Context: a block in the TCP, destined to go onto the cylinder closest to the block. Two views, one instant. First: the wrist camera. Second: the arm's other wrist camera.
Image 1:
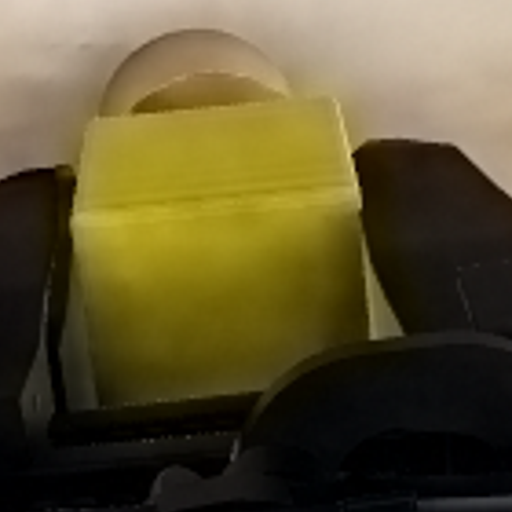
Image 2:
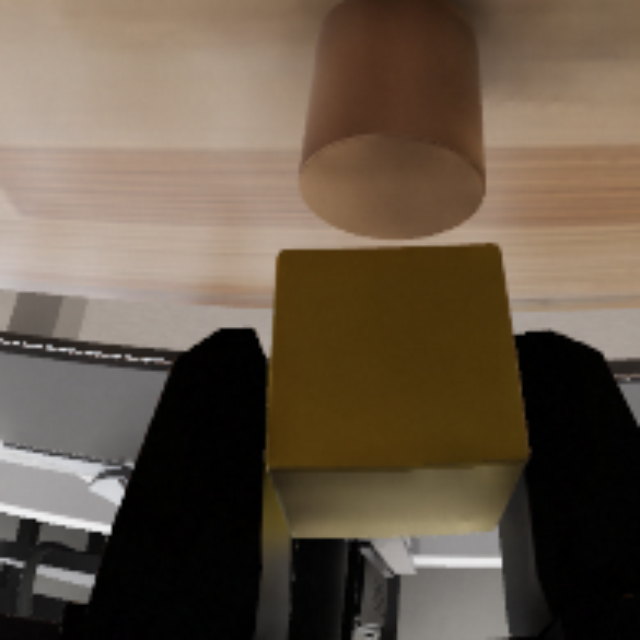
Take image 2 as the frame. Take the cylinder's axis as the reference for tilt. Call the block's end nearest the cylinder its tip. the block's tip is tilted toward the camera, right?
no
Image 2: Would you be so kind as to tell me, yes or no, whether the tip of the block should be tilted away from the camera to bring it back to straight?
No
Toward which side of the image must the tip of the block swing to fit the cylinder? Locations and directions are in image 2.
Right
